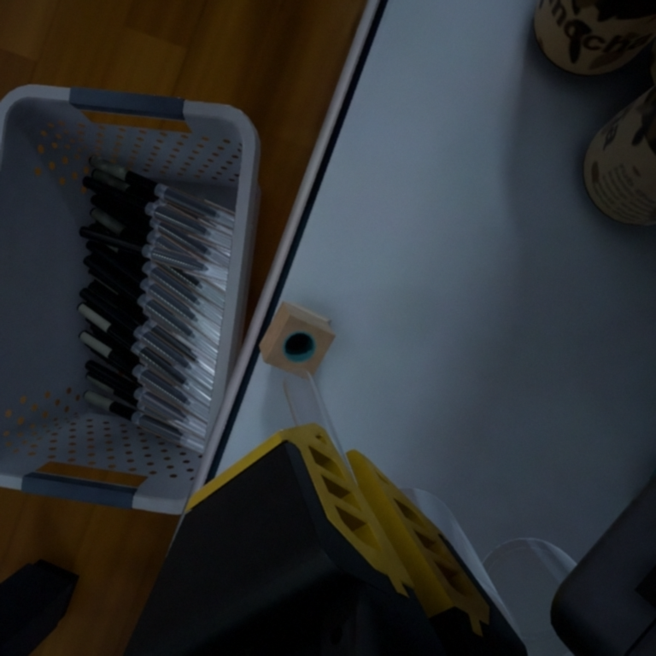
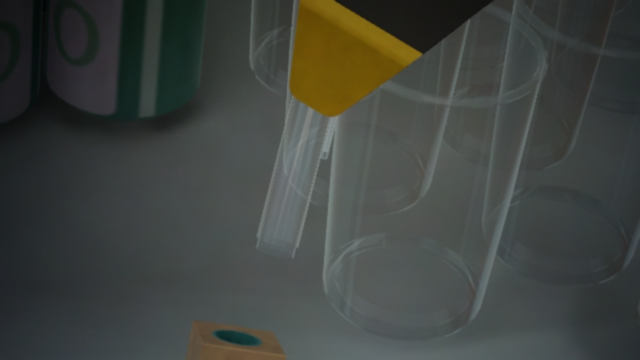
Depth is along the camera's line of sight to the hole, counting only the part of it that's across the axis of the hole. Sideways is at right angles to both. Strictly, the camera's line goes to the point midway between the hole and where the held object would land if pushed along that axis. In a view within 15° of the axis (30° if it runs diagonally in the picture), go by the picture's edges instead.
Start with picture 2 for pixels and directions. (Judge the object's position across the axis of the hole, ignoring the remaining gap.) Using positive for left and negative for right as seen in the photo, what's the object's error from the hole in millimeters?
-6 mm
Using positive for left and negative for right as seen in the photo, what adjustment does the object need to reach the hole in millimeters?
+6 mm
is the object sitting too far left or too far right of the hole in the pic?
too far right
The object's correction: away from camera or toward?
Away from the camera.
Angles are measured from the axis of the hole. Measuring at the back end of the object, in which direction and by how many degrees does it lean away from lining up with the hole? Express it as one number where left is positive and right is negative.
-3°
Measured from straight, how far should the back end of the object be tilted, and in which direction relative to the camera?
3°, toward the camera
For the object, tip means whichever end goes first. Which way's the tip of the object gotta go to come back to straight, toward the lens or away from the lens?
Away
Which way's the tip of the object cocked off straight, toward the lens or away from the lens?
Toward
